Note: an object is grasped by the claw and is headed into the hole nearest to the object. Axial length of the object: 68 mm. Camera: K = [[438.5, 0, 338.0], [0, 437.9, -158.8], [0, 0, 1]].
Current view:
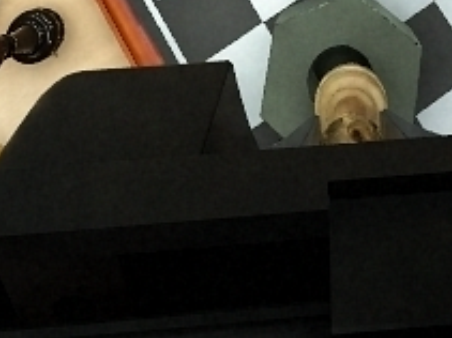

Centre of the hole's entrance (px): (341, 82)
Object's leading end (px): (351, 100)
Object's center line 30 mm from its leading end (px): (352, 138)
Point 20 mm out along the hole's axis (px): (341, 101)
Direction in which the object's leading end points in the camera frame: [0.02, 0.18, 0.98]

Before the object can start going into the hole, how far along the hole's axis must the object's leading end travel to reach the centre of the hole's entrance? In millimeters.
Can't tell exactly from this far: about 10 to 33 mm. A closer look would settle it.
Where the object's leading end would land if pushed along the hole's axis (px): (350, 85)
